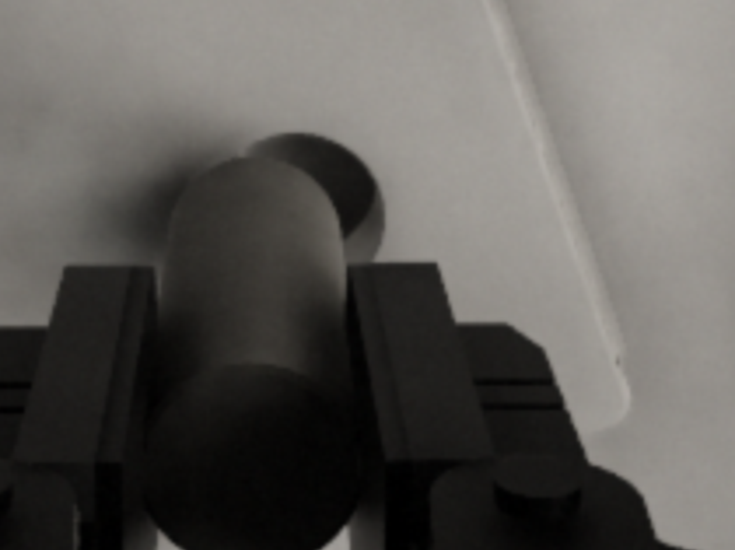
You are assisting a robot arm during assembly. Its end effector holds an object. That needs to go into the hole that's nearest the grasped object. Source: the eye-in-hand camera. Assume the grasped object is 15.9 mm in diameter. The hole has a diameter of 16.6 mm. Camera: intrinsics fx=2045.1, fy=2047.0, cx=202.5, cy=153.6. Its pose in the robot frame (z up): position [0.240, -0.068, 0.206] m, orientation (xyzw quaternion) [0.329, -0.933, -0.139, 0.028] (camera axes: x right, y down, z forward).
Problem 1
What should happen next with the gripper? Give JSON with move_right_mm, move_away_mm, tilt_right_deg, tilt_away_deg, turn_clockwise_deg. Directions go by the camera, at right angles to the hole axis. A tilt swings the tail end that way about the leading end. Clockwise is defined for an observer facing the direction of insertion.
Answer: {"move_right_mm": 3.8, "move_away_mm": 0.2, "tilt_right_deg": -1, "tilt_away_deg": -1, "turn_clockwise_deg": 0}
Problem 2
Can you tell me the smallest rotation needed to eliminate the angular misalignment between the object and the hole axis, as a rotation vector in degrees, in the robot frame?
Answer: [0, 1, 0]
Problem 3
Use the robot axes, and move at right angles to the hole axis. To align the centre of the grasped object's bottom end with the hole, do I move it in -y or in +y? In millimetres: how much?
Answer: -y, 2.2 mm
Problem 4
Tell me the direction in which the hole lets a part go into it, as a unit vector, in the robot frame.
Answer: [0.00, 0.00, -1.00]
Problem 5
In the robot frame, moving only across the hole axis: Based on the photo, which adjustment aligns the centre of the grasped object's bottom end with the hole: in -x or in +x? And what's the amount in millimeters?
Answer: -x, 3.1 mm
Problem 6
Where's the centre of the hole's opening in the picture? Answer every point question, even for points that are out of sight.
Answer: (295, 218)
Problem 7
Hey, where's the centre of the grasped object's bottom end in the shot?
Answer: (254, 237)
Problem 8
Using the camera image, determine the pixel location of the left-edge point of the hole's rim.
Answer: (206, 217)
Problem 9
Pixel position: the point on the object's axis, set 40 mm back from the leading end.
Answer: (251, 417)
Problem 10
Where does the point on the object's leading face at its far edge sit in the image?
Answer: (253, 318)
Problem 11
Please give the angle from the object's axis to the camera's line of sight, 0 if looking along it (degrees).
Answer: 19 degrees
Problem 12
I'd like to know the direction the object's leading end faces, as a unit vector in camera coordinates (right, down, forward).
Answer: [0.03, -0.29, 0.96]
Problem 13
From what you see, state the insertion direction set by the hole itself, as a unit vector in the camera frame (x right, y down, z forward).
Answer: [0.04, -0.28, 0.96]
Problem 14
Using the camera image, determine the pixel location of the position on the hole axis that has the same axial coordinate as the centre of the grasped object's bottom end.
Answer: (295, 240)
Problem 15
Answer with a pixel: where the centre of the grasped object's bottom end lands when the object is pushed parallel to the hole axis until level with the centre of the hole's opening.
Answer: (255, 216)
